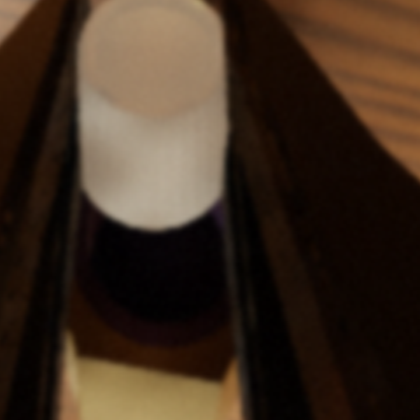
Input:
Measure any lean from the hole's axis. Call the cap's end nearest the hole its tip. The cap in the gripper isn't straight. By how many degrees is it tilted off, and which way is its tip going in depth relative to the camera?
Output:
5°, tip toward the camera
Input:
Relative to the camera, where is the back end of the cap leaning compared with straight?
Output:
Away from the camera
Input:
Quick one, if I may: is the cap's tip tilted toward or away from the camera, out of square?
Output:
Toward
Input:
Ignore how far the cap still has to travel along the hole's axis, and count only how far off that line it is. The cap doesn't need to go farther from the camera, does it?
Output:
No, it doesn't.
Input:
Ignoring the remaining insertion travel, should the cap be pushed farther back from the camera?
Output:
No.
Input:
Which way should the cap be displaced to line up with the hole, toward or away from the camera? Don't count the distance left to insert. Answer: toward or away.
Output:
toward
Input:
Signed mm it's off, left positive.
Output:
2 mm
